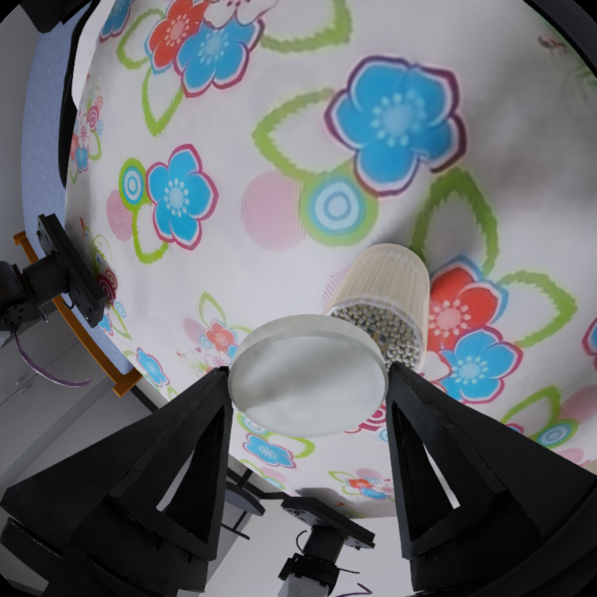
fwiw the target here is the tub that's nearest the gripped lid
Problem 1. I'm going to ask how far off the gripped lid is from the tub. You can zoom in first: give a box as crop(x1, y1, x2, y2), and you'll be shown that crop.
crop(170, 210, 470, 510)
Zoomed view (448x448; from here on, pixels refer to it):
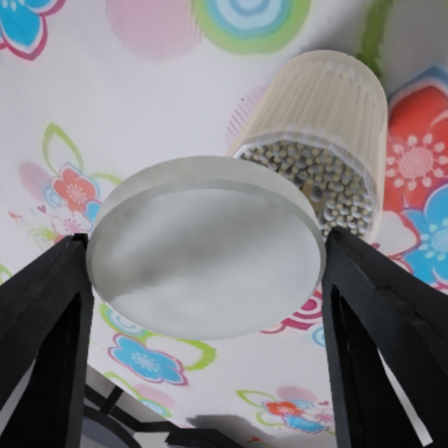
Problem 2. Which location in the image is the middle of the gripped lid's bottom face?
x=206, y=251
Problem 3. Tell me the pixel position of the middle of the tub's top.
x=294, y=209
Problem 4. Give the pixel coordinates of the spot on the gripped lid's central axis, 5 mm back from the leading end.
x=207, y=266
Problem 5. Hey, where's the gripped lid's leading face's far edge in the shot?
x=185, y=316
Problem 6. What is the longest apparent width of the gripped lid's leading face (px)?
226 px
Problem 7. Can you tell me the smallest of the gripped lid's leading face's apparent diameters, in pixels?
160 px
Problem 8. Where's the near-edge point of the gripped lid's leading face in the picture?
x=236, y=156
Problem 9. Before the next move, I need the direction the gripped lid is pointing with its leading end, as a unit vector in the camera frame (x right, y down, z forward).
[0.01, -0.49, 0.87]
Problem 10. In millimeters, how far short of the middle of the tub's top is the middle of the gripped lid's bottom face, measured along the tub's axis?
32.0 mm
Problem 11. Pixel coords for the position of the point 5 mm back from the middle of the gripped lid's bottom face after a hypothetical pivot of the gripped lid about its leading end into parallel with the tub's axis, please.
x=198, y=265
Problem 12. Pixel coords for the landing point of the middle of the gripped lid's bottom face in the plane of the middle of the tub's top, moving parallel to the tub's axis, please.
x=247, y=178
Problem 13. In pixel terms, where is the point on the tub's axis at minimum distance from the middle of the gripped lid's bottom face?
x=264, y=289
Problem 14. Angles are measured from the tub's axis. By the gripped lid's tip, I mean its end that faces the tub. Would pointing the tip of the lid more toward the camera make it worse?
No
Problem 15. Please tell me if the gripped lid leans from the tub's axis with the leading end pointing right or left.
Left
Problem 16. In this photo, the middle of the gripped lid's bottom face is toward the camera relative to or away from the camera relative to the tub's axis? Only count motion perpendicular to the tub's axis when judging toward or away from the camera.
Toward
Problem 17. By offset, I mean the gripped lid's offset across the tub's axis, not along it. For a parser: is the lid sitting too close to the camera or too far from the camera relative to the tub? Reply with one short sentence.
It is too close to the camera.
